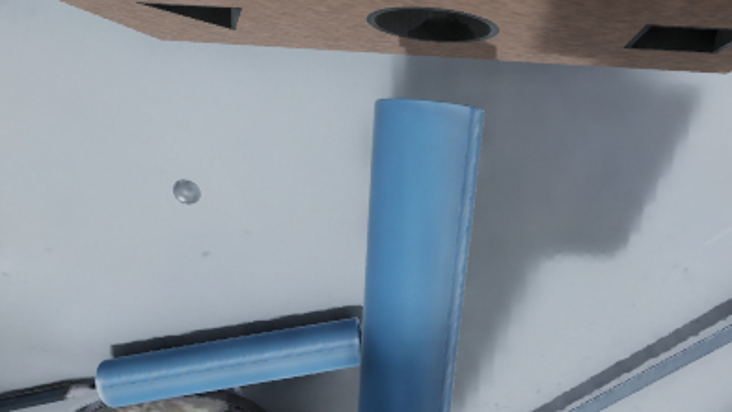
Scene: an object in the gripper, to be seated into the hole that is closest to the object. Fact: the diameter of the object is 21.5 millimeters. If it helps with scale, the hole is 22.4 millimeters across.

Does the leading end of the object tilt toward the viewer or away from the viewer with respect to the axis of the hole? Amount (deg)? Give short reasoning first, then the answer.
Leading end at (429, 106)
50 mm back along its center line: (409, 347)
If it were straight, that would be at (411, 347)
The difference has a component of 0.0 px toward the viewer
At about 1.47 px/mm, that's 0.0 / 1.47 = 0.0 mm
Its tail end leans asin(0.0 / 50) = 0° that way
Answer: 0 deg
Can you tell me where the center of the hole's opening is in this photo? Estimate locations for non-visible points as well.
(432, 26)
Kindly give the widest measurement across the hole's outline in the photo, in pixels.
117
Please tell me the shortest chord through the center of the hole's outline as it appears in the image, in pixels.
30
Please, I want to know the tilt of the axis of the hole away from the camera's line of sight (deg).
77
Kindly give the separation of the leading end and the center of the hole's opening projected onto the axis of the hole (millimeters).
14.4
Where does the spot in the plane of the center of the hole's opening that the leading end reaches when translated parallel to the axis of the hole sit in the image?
(435, 22)
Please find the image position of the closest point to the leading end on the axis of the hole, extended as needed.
(427, 107)
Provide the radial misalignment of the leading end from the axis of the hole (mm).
3.2
